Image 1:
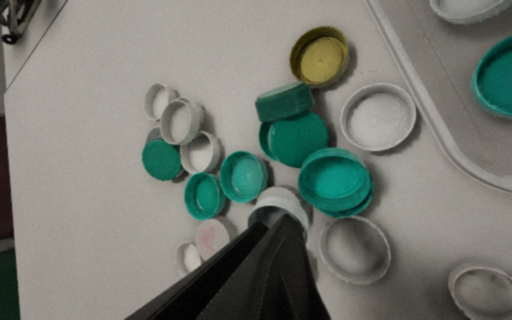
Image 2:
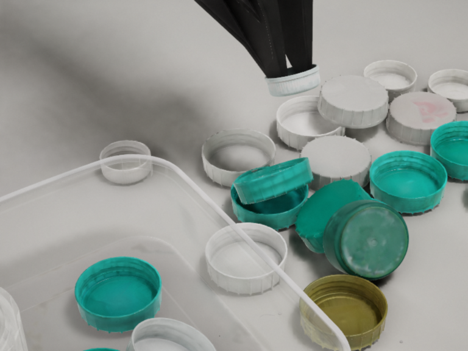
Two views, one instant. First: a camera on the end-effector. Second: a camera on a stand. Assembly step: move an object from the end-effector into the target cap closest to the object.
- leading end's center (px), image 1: (281, 217)
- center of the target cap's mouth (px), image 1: (332, 185)
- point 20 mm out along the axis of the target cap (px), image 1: (334, 209)
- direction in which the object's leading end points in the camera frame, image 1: [0.33, -0.40, 0.85]
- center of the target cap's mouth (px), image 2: (270, 170)
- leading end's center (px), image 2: (295, 90)
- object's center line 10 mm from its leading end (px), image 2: (291, 71)
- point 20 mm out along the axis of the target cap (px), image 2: (257, 133)
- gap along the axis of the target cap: 34.7 mm
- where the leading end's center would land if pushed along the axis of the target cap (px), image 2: (317, 155)
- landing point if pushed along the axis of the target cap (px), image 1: (289, 175)
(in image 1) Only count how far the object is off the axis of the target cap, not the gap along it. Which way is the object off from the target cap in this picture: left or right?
left
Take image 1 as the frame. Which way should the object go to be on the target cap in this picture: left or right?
right
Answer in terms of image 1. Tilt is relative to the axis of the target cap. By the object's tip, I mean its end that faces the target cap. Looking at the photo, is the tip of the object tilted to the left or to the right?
To the right.
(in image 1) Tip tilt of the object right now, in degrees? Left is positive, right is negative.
-5.5°
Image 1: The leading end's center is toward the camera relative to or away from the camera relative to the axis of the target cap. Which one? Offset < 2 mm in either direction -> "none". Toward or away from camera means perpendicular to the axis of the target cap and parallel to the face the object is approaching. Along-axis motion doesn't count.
toward
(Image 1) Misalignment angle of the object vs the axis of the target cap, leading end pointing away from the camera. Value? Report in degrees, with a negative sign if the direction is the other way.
7.6
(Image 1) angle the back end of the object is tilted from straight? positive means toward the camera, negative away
+7.6°
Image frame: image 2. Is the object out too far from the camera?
No
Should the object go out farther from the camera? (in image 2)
Yes
